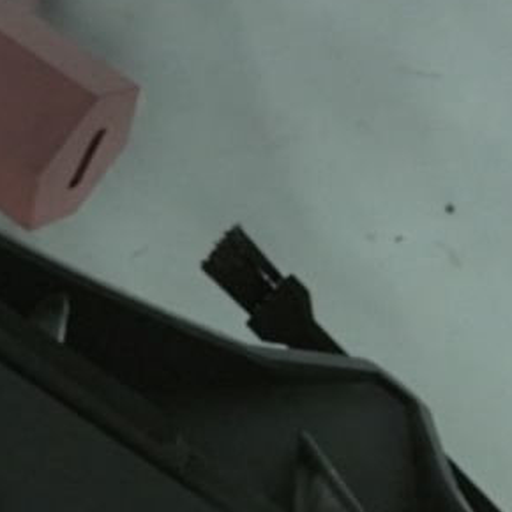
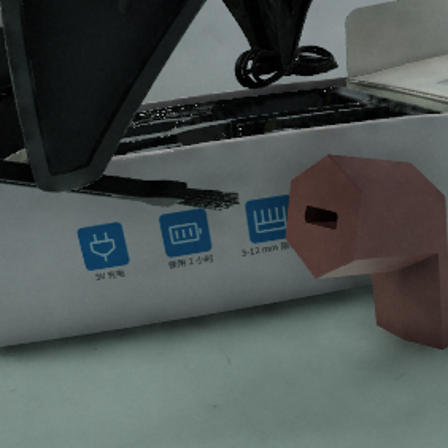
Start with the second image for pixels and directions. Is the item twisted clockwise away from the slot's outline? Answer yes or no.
No
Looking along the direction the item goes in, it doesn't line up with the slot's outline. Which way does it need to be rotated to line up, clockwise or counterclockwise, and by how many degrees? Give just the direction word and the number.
clockwise 15
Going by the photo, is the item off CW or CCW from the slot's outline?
It's off 15° CCW.
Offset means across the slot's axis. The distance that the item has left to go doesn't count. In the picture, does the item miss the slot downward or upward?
It misses upward in the picture.
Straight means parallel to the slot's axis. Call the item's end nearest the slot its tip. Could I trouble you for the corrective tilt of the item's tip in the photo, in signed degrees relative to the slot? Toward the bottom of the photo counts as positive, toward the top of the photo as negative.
-6°
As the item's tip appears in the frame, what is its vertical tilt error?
Tip tilted down
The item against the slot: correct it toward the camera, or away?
away
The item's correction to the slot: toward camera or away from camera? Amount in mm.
Away from camera, 2.9 mm.
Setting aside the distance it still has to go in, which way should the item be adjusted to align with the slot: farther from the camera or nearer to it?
Farther
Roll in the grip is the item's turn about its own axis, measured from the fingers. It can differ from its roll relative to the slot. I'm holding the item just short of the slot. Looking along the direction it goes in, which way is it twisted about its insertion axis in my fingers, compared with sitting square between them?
Counterclockwise
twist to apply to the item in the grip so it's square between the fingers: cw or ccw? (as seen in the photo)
cw
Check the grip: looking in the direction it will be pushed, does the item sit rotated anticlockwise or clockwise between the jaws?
It sits rotated anticlockwise between the jaws.
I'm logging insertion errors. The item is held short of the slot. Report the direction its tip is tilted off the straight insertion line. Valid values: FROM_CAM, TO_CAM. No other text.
TO_CAM
